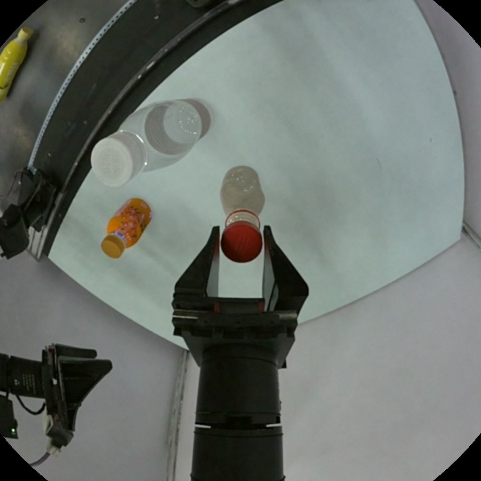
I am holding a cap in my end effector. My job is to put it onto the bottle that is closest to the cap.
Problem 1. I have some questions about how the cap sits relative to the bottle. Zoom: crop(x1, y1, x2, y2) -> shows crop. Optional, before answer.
crop(200, 190, 300, 290)
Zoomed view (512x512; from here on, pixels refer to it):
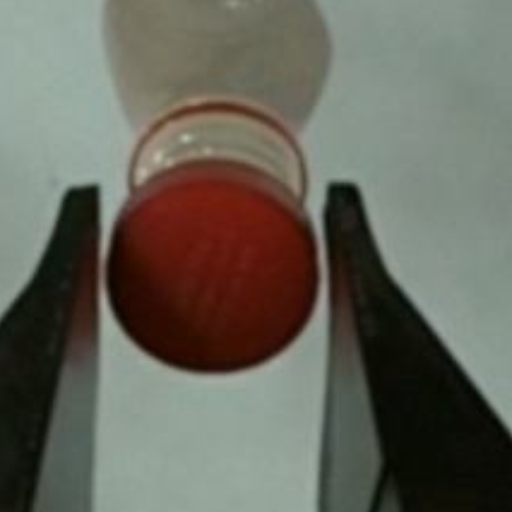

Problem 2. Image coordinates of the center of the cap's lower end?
(213, 257)

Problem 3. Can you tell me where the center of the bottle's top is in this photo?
(217, 216)

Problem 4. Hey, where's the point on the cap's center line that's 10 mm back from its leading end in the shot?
(211, 280)

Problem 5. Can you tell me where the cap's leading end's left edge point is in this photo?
(107, 254)

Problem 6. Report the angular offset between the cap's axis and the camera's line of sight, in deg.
25.4°

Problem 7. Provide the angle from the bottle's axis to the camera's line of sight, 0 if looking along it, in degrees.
36.7°

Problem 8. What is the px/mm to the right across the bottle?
4.7

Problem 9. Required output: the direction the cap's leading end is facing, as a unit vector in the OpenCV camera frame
[0.03, -0.43, 0.90]

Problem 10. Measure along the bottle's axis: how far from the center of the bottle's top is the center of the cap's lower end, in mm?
26 mm

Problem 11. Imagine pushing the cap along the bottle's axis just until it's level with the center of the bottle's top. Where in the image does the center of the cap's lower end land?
(215, 177)

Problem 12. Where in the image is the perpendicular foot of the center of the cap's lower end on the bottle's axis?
(215, 297)

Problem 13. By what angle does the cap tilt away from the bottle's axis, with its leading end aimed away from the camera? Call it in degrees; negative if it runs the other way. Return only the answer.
13.5

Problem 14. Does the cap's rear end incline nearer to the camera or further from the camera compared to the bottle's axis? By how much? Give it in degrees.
nearer, 13.5°

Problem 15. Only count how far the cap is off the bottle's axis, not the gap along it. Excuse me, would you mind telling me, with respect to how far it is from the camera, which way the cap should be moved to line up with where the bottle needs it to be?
Farther from the camera

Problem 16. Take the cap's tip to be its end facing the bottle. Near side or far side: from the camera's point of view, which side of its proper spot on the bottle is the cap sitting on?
Near side

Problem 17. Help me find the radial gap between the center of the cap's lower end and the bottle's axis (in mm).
10 mm
